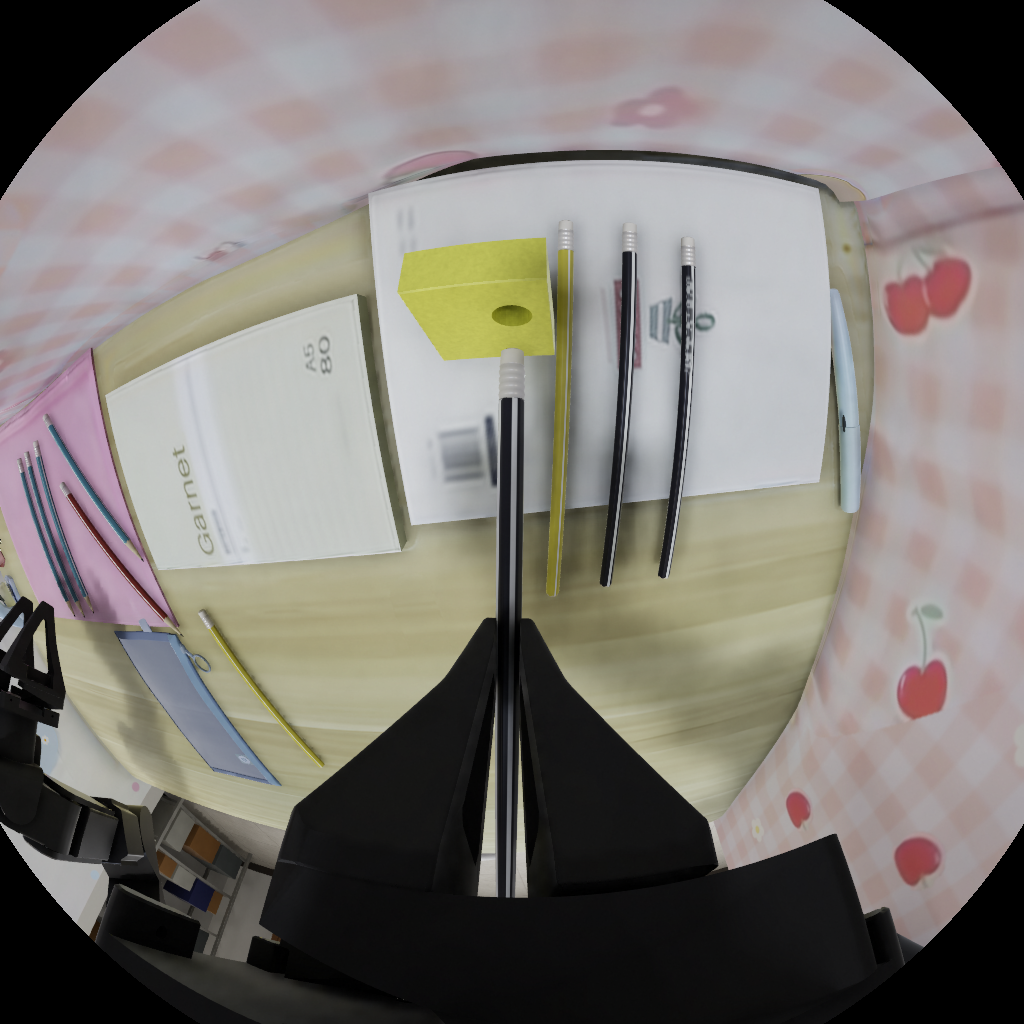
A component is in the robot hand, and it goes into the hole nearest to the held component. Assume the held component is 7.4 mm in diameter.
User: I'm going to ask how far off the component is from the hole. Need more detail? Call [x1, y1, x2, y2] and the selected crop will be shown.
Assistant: [400, 260, 620, 480]
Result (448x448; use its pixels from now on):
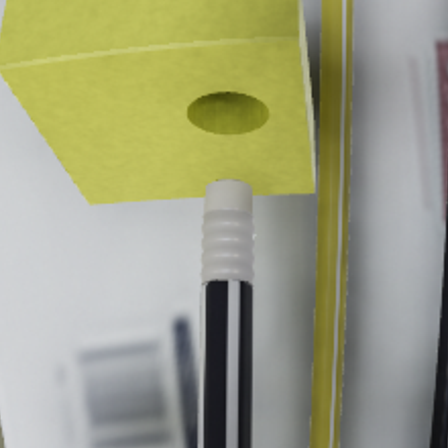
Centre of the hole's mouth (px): [228, 114]
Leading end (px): [228, 185]
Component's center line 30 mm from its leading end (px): [225, 393]
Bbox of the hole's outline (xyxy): [186, 91, 269, 134]
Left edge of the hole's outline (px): [186, 113]
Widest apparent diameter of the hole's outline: 83 px
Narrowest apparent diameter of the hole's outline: 43 px
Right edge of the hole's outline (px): [269, 115]
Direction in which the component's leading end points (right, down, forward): [0.01, -1.00, 0.03]
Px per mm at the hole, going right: 6.9
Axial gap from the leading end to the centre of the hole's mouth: 11.9 mm
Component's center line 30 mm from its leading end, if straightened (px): [224, 390]
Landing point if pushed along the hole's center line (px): [230, 115]
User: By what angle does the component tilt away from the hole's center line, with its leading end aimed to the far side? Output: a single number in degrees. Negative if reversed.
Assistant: -4
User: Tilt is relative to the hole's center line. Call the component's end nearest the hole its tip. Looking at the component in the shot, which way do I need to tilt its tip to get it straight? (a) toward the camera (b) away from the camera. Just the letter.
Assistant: b
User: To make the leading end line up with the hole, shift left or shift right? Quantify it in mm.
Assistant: Left, 0.3 mm
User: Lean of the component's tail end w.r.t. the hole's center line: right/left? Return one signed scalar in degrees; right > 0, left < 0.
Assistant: 0
